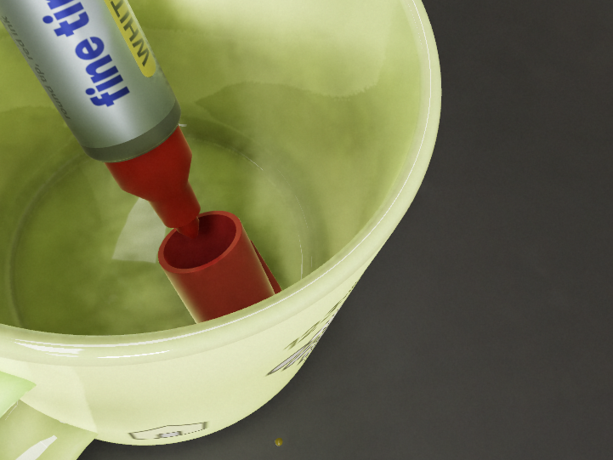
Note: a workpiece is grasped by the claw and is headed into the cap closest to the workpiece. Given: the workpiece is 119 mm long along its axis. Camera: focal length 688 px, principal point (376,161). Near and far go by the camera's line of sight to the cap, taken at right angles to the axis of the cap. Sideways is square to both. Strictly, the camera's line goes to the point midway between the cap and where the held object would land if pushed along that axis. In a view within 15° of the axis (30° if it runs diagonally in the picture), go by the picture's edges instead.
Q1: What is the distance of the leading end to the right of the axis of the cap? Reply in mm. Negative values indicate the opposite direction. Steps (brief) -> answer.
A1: Leading end at (194,236), cap at (199,240)
Gap along the axis ≈ 1.3 mm
Pushed straight in, it lands at (197,241)
Its miss has a component of 2.7 px to the left
Scale that way ≈ 5.19 px/mm
Offset = 2.7 / 5.19 = 0.5 mm
Answer: -0.5

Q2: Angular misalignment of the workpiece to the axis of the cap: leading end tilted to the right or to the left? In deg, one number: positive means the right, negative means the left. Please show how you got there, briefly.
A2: Leading end at (194,236)
30 mm back along its center line: (125,115)
If it were straight, that would be at (127,114)
The difference has a component of 2.0 px to the left
At about 6.02 px/mm, that's 2.0 / 6.02 = 0.3 mm
Its rear end leans asin(0.3 / 30) = 1° that way, so its leading end points to the right
Answer: 1

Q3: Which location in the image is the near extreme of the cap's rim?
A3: (211,260)

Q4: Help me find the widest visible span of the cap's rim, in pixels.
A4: 79 px

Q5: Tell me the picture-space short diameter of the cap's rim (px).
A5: 45 px

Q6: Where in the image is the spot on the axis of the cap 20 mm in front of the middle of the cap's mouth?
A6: (157,163)

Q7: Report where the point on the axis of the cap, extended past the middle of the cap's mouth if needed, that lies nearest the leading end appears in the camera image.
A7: (197,235)
